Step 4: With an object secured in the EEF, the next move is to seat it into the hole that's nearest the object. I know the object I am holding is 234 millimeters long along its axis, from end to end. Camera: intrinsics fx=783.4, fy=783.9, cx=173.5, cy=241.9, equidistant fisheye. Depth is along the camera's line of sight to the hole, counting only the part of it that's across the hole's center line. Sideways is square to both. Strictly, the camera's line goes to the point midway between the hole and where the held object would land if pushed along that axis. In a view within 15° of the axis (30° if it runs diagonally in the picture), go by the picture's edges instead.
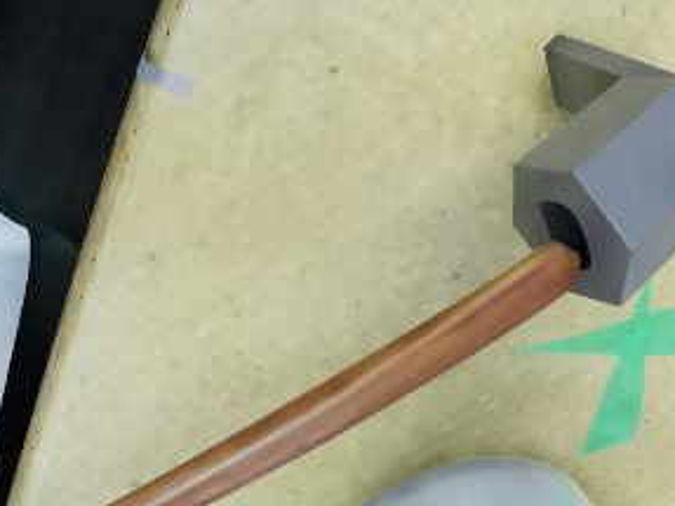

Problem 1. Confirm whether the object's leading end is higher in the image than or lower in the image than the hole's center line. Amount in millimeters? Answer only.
Lower, 4 mm

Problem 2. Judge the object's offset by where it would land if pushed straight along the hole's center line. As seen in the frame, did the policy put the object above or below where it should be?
Below

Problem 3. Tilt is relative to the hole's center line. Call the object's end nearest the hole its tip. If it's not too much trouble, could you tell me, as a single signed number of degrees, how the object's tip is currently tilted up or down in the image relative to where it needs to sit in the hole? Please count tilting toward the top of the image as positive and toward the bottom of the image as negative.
-6°

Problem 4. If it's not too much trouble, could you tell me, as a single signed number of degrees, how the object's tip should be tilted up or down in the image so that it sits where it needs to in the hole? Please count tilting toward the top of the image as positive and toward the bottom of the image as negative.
+6°

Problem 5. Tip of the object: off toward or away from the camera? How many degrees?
Toward, 8°

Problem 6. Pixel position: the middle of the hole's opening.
(567, 236)

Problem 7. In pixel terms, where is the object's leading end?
(576, 255)

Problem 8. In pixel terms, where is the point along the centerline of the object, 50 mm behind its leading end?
(377, 383)

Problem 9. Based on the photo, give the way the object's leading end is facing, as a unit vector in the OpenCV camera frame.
[0.86, -0.50, -0.03]

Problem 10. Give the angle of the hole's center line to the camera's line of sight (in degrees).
58°

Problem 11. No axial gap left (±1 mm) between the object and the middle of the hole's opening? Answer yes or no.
Yes

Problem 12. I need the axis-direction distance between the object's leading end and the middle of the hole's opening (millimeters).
1 mm

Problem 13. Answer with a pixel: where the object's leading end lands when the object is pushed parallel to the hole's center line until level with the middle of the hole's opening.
(578, 253)

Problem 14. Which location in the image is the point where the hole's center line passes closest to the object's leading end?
(565, 238)

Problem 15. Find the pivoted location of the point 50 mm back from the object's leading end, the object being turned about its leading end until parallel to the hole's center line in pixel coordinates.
(399, 403)
